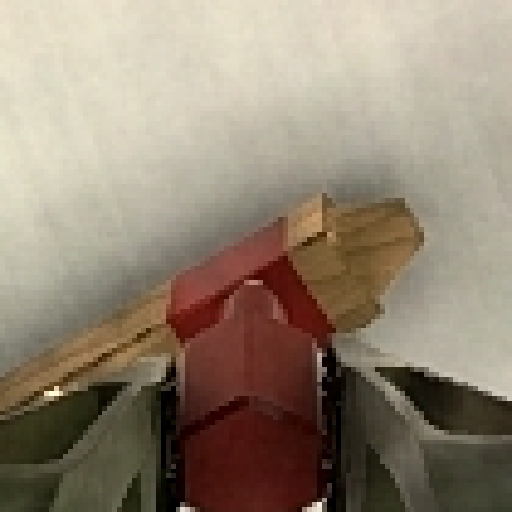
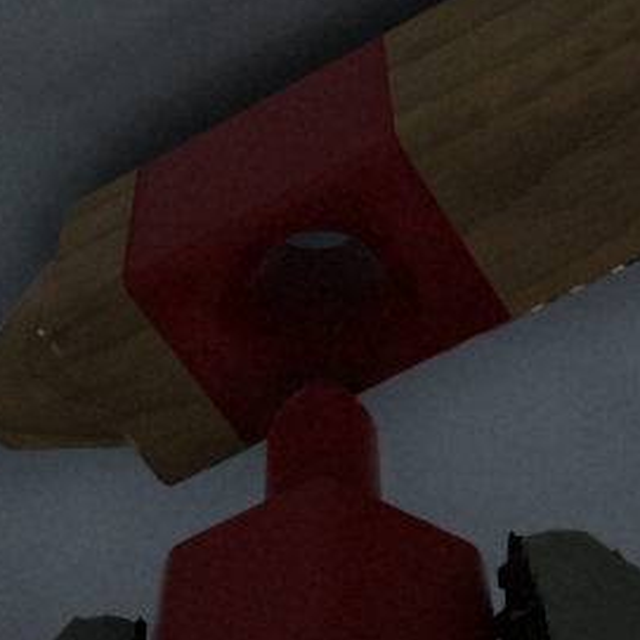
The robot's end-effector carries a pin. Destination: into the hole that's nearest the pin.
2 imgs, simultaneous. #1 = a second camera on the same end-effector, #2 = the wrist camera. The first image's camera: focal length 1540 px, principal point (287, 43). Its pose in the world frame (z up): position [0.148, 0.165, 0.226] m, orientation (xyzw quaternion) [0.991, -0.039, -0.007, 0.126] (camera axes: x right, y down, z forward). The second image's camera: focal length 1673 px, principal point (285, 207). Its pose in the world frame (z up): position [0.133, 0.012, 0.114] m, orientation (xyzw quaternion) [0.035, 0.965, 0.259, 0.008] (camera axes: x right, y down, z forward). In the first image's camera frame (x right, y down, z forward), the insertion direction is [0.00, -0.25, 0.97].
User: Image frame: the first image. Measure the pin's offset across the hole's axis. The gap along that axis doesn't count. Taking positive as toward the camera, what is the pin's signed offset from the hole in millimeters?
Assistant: +6.8 mm
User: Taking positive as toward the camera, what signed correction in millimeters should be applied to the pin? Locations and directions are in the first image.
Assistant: -6.8 mm
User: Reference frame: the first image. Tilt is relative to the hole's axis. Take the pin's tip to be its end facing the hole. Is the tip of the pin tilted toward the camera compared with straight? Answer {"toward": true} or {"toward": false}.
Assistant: {"toward": true}
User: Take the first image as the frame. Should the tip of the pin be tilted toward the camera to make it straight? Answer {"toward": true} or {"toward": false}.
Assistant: {"toward": false}
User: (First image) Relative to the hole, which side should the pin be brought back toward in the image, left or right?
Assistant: Right
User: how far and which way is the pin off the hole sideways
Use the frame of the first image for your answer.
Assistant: 0.7 mm left
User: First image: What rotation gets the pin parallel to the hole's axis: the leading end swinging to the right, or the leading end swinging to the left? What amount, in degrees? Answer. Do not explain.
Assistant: Right, 1°
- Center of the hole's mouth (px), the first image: (254, 331)
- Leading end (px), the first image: (252, 288)
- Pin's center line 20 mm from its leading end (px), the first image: (251, 362)
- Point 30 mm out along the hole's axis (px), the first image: (248, 435)
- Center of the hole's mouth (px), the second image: (320, 305)
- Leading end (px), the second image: (322, 396)
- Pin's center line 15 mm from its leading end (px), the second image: (323, 535)
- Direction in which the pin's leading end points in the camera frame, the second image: [0.02, -0.43, 0.90]
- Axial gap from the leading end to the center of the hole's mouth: 0.5 mm
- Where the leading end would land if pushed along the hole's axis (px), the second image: (322, 391)
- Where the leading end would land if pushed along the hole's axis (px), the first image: (252, 287)
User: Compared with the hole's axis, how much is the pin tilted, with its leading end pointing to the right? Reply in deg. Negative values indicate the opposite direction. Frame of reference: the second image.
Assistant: 1
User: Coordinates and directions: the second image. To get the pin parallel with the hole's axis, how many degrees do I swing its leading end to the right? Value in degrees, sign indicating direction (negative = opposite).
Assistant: -1
